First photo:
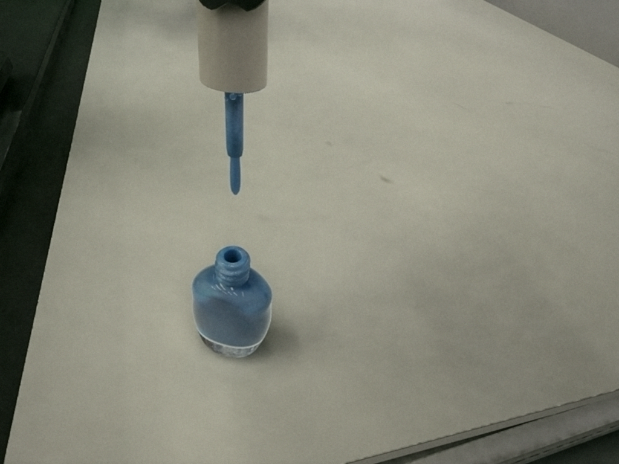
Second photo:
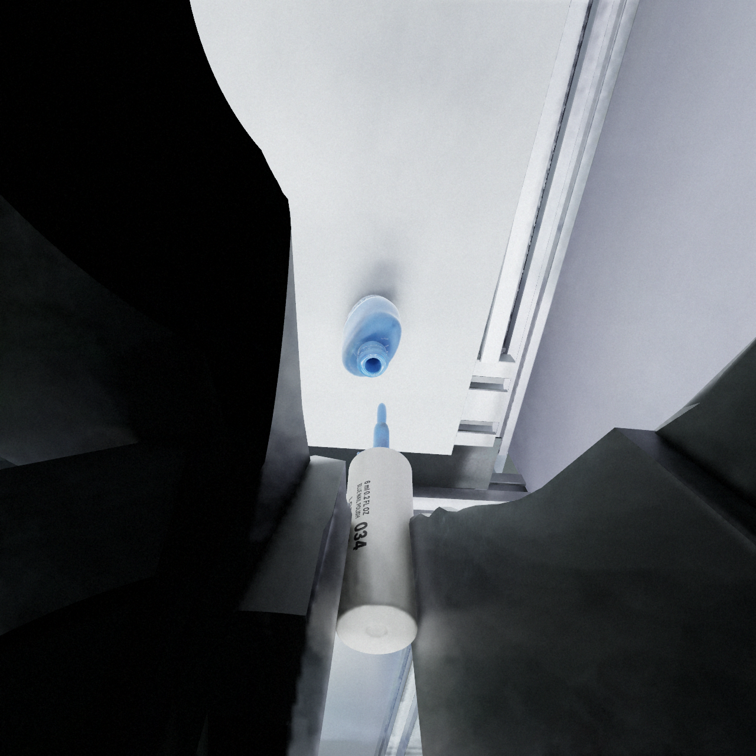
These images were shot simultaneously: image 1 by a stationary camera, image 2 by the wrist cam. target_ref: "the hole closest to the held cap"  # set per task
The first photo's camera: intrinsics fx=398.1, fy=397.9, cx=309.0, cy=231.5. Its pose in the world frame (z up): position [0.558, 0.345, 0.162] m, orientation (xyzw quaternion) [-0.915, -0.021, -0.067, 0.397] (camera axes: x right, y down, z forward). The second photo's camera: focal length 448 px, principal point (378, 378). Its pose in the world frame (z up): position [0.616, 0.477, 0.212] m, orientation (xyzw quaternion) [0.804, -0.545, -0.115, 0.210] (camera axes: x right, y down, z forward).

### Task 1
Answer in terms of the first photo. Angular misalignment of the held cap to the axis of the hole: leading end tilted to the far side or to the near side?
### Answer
Near side

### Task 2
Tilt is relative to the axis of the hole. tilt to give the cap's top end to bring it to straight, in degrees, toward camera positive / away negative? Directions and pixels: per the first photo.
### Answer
+3°

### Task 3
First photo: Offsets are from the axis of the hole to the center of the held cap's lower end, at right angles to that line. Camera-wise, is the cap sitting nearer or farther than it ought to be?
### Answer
nearer

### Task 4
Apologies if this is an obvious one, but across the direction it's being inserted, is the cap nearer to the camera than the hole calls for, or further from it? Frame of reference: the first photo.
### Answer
nearer

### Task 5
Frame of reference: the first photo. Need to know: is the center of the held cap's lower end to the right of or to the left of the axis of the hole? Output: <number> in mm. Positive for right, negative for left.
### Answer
0.6

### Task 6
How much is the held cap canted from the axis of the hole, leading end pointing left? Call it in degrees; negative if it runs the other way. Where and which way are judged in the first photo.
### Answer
-1
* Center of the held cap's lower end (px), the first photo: (235, 193)
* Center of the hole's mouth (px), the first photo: (232, 255)
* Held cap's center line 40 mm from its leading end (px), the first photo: (233, 56)
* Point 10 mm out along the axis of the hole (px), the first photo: (233, 235)
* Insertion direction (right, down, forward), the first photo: [-0.14, 0.72, 0.68]
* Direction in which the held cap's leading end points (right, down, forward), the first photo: [-0.11, 0.76, 0.64]
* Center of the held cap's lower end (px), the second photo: (381, 404)
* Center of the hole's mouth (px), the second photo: (373, 365)
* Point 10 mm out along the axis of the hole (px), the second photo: (374, 377)
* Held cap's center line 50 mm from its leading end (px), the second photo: (379, 516)
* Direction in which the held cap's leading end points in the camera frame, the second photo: [0.02, -0.47, 0.88]
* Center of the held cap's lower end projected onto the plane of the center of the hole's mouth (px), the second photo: (377, 365)
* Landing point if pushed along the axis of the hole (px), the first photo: (234, 259)

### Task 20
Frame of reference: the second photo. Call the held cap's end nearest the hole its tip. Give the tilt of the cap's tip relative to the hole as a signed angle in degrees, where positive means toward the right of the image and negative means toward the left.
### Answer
+4°

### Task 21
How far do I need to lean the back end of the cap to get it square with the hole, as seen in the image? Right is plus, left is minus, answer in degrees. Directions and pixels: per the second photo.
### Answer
4°

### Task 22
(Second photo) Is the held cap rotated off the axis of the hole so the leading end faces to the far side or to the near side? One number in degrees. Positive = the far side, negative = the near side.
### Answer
0
